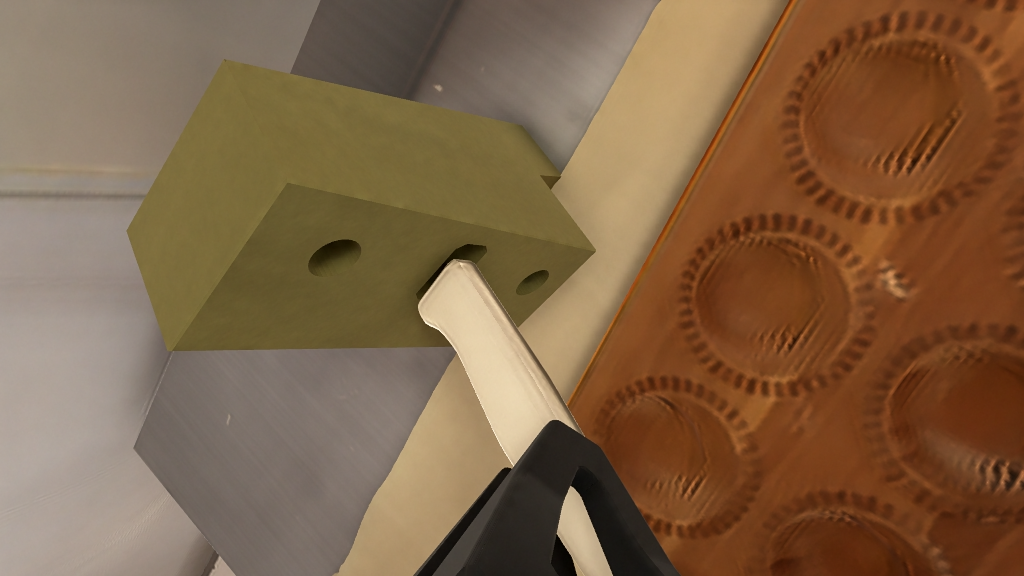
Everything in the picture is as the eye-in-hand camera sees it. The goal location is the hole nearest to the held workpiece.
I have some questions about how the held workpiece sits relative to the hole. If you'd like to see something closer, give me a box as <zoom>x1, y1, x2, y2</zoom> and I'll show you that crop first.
<zoom>330, 200, 640, 510</zoom>
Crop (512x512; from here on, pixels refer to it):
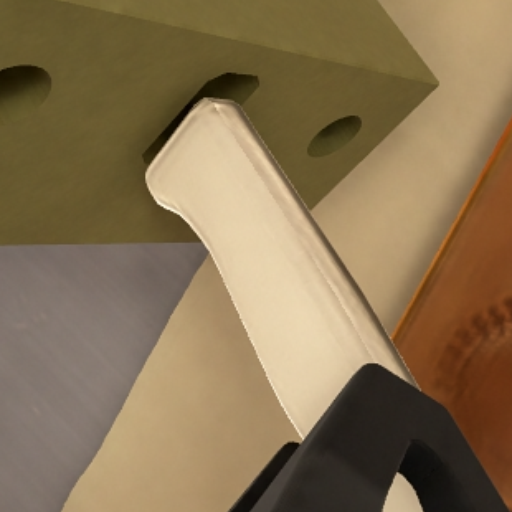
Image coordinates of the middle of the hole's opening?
(200, 120)
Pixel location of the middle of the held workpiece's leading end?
(186, 134)
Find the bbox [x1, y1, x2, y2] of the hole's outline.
[142, 73, 259, 164]
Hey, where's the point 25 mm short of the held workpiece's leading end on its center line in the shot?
(251, 244)
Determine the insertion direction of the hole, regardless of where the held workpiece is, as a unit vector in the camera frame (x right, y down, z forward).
[-0.50, -0.76, 0.42]
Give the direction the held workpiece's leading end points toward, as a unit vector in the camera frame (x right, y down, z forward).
[-0.47, -0.71, 0.52]
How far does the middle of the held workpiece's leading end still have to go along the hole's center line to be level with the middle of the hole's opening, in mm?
2 mm
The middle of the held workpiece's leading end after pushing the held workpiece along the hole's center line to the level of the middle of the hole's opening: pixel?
(181, 125)
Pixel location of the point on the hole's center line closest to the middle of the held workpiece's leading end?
(206, 129)
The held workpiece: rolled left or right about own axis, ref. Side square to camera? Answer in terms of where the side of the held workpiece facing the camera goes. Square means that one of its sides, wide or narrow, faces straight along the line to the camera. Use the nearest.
Left
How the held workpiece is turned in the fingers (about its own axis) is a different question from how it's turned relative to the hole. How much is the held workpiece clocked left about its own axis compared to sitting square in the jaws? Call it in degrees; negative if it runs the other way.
1.0
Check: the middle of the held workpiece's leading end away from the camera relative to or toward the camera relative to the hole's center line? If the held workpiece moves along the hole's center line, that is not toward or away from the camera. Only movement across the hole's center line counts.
Toward
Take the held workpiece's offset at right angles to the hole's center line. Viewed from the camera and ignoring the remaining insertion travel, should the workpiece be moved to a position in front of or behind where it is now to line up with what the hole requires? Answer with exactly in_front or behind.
behind
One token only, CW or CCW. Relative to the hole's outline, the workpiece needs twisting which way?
CW
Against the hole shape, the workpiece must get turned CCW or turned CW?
CW
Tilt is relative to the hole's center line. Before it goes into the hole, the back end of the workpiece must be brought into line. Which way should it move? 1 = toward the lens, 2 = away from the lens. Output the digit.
2
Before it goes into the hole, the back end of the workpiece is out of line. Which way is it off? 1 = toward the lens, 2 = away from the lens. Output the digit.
1
